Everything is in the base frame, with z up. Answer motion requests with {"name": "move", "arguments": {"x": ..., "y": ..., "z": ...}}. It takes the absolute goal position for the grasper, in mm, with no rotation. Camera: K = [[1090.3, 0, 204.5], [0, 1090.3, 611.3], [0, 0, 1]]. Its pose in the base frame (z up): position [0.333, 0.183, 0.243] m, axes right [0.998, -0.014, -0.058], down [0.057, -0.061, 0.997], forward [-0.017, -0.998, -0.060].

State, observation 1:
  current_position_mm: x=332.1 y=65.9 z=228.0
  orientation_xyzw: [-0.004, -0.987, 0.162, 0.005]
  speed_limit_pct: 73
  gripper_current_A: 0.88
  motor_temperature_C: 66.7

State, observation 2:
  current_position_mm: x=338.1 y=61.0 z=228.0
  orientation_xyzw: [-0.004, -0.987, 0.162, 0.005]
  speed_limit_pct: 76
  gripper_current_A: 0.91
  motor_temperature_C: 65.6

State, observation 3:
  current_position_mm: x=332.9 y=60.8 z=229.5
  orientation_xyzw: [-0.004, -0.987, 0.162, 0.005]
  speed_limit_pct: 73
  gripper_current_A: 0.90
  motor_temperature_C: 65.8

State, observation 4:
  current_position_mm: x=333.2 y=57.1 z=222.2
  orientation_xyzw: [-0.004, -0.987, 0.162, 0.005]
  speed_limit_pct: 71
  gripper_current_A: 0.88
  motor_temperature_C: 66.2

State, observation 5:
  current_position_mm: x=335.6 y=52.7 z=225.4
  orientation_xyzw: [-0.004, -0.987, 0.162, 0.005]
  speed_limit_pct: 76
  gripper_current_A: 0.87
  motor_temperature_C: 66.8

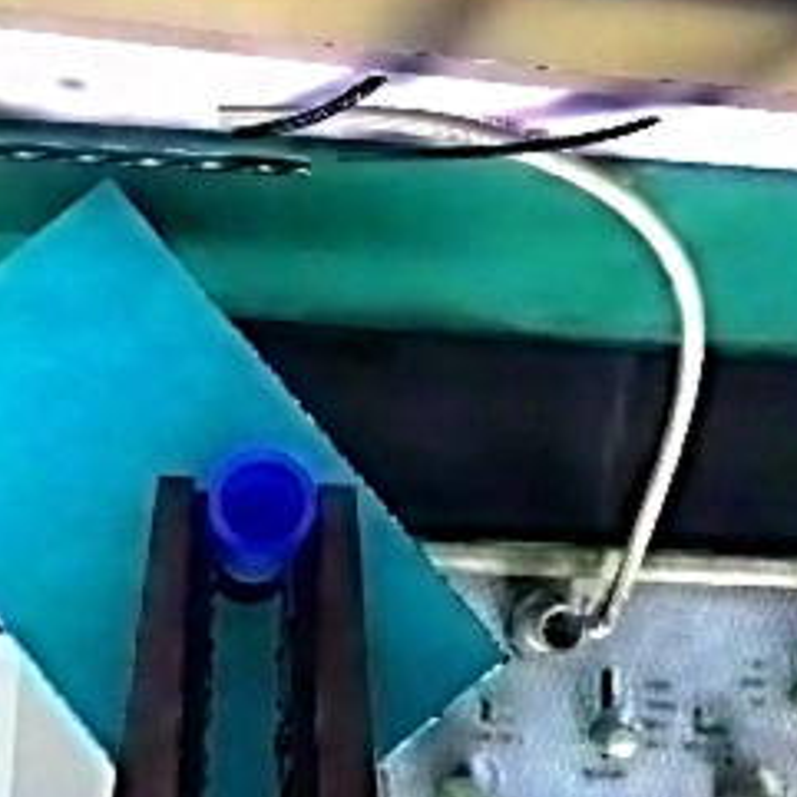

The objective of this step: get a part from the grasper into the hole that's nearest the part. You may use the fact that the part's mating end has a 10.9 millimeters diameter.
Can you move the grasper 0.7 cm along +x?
{"name": "move", "arguments": {"x": 342.6, "y": 52.7, "z": 225.4}}
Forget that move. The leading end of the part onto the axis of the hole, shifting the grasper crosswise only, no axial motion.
{"name": "move", "arguments": {"x": 335.6, "y": 52.7, "z": 225.3}}
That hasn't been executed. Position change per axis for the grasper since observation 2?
x=-2.5 y=-8.3 z=-2.6
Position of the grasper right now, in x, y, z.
x=335.6 y=52.7 z=225.4
